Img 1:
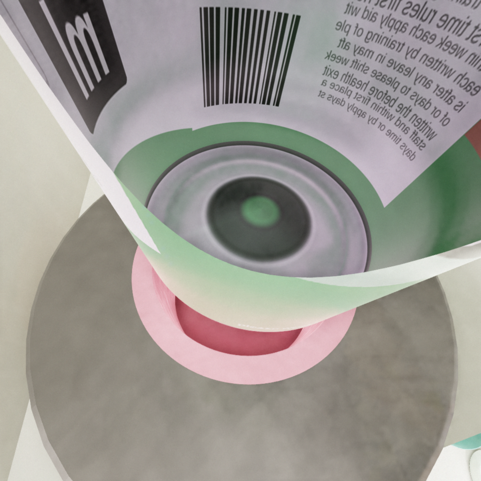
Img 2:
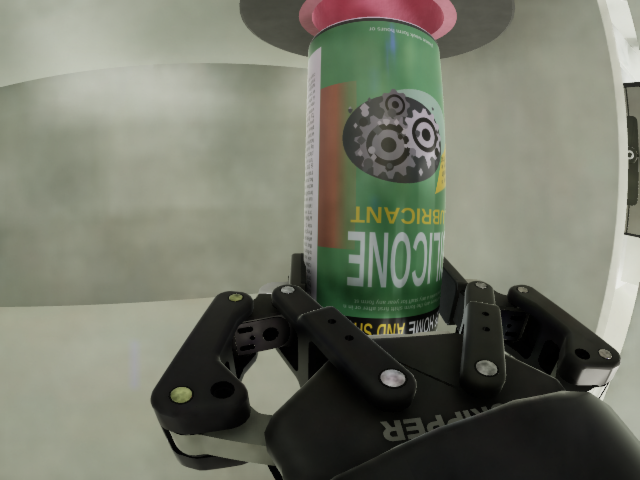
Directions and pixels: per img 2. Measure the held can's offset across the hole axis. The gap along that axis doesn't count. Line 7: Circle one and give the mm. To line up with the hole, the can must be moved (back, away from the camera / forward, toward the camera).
Back, away from the camera, 1 mm

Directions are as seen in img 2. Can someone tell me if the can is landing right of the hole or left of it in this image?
It's landing left of it.

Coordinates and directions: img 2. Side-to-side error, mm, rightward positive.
-3 mm

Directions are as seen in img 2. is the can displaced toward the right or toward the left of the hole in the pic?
toward the left

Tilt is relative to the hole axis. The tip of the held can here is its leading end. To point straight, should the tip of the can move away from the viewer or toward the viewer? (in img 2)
toward

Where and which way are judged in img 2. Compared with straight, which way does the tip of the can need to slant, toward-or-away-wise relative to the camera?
Toward the camera

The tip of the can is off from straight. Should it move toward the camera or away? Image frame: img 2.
toward
